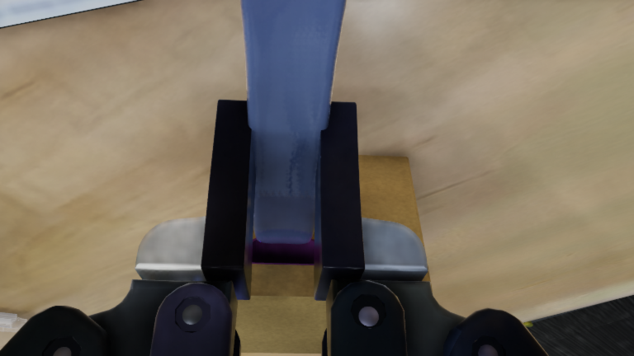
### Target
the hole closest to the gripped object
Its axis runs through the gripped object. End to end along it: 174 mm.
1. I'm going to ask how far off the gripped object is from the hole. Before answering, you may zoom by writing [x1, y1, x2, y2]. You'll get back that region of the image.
[140, 40, 370, 270]
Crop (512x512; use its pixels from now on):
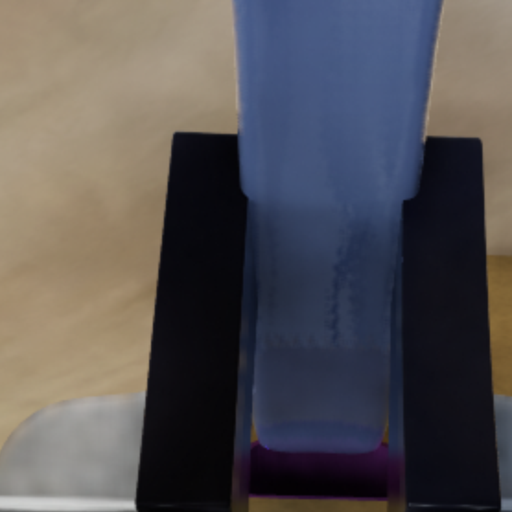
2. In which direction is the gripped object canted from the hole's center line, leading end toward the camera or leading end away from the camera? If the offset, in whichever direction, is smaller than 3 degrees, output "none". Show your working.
If it were straight, the gripped object would be seen about 34° from end-on
It's seen about 21° from end-on
Its tail end leans 34 - 21 = 13° toward the camera, so its leading end points away from the camera
Answer: away
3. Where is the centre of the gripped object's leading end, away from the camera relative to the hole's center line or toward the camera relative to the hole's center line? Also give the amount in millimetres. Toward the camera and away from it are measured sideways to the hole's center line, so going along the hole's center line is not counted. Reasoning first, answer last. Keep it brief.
Leading end at [319, 445], hole at [321, 464]
Gap along the axis ≈ 2.6 mm
Pushed straight in, it lands at [319, 455]
Its miss has a component of 8.8 px away from the camera
Scale that way ≈ 5.72 px/mm
Offset = 8.8 / 5.72 = 1.5 mm
Answer: 1.5 mm away
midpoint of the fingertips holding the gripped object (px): [327, 196]
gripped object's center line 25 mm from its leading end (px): [321, 376]
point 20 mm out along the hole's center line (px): [324, 381]
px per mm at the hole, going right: 6.8
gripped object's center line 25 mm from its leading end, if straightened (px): [322, 336]
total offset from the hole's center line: 1.6 mm
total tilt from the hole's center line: 14 degrees
